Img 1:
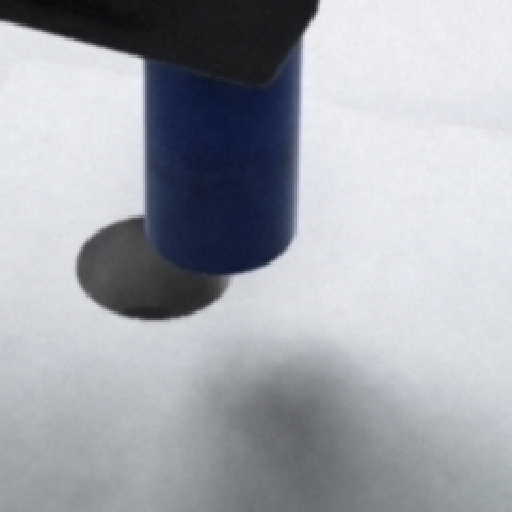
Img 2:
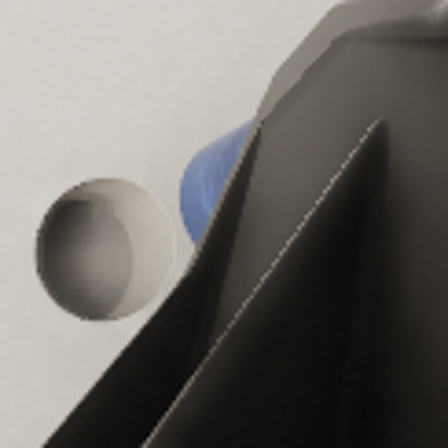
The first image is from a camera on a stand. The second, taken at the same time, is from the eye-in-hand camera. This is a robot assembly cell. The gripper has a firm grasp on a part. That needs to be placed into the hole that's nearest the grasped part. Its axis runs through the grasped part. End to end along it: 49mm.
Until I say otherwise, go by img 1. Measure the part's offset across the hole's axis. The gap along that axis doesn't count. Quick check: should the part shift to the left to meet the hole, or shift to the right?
It should shift to the left.

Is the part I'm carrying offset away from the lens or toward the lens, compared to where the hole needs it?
It's offset toward the lens.

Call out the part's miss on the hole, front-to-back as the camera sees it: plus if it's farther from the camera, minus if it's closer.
-9.2 mm

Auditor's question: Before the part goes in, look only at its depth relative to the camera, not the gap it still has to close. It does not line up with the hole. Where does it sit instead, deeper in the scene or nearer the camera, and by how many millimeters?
Nearer the camera, 9.2 mm
